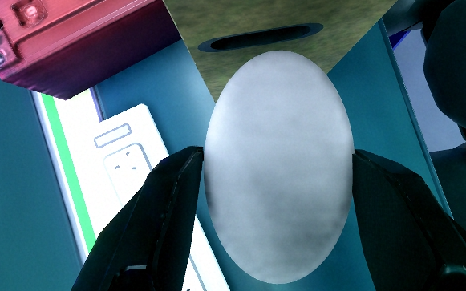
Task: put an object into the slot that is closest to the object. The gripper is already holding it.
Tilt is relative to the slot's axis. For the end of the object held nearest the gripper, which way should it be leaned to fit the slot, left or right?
right
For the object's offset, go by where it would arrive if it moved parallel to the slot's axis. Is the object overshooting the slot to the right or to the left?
right
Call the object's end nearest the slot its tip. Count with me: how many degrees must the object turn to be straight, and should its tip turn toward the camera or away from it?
6.8 degrees, toward the camera.
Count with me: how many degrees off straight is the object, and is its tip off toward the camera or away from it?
6.8 degrees, away from the camera.
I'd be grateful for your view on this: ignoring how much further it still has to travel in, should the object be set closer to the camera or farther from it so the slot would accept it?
farther
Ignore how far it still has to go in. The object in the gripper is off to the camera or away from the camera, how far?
To the camera, 2.1 mm.
